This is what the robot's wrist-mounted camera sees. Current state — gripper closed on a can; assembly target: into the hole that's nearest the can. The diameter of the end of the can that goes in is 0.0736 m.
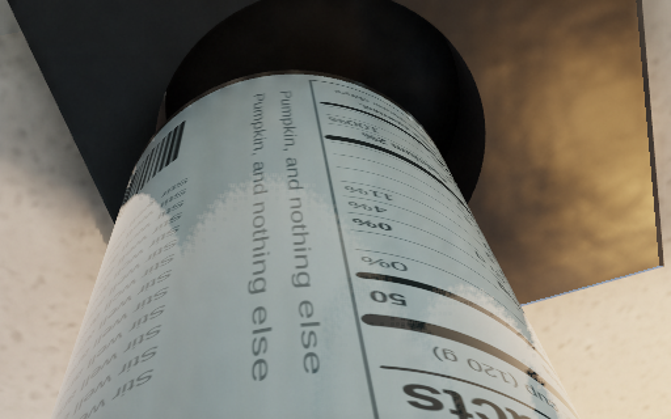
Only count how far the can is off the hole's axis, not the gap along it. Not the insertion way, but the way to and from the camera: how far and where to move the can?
13 mm closer to the camera
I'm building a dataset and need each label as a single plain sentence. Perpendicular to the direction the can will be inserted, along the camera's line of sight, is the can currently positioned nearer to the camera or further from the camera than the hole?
It is positioned further from the camera.
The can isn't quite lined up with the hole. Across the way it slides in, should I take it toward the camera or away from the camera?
toward
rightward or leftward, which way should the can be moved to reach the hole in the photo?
rightward
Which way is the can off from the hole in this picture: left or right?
left
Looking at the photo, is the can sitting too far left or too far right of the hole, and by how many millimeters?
Too far left, 9 mm
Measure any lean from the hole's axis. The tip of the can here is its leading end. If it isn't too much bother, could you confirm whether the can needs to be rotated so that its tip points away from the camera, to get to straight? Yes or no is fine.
No
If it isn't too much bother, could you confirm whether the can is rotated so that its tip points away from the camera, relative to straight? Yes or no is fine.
Yes
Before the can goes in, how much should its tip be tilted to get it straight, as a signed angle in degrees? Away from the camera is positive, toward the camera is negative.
-2°
